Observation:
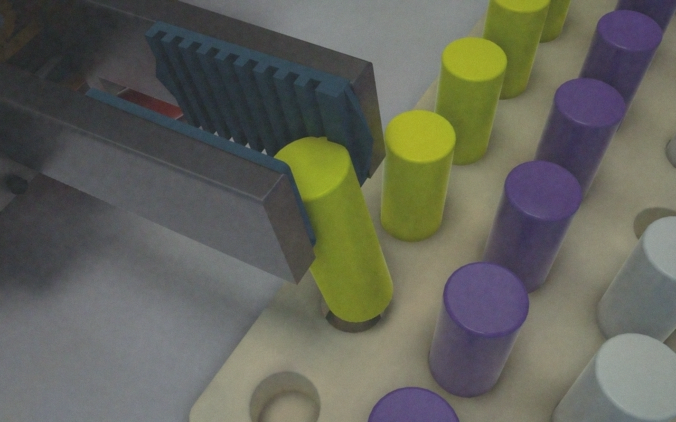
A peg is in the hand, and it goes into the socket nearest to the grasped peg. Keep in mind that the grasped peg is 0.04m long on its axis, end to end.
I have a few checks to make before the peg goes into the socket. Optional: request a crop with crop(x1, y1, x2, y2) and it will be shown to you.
crop(230, 160, 480, 410)
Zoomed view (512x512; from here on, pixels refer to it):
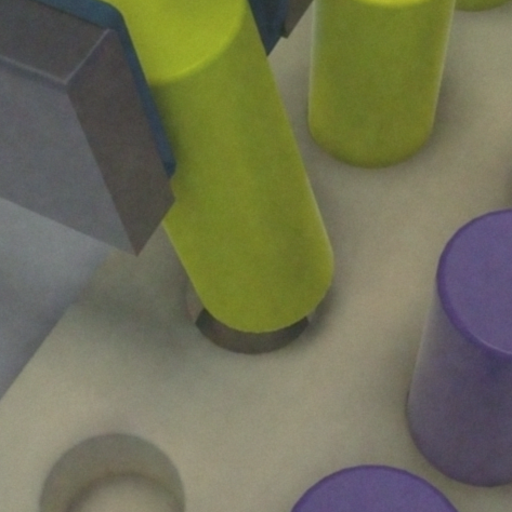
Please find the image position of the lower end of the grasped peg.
[265, 271]
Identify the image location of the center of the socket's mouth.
[251, 291]
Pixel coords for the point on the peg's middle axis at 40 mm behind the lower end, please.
[157, 15]
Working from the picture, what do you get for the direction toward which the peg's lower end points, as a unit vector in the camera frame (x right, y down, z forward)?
[0.24, 0.61, 0.76]
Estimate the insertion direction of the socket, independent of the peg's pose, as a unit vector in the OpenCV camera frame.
[0.03, 0.58, 0.81]
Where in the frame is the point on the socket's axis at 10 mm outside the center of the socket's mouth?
[251, 245]
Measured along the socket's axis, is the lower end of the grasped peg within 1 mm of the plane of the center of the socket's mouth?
no
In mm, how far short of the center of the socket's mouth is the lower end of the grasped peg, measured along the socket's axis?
5.4 mm
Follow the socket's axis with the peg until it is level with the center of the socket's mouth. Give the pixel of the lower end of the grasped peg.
[265, 296]
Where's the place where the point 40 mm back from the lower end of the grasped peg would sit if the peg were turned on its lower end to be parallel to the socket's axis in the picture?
[266, 27]
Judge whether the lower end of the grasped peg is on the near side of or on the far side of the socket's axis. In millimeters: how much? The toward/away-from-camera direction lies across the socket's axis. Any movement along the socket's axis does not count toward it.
near side, 0.5 mm
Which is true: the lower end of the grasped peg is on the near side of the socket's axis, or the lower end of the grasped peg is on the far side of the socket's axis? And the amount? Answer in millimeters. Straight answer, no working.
near side, 0.5 mm
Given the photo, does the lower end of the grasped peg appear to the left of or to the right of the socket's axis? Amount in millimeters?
right, 1.4 mm
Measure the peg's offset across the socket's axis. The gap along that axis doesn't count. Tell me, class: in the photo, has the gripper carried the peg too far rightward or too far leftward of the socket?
It has carried it too far rightward.
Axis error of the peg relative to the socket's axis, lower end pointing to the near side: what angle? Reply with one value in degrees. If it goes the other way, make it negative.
3
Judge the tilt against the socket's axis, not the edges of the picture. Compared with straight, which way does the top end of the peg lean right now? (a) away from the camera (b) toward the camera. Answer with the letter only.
a
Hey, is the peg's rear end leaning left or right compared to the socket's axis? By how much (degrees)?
left, 13 degrees
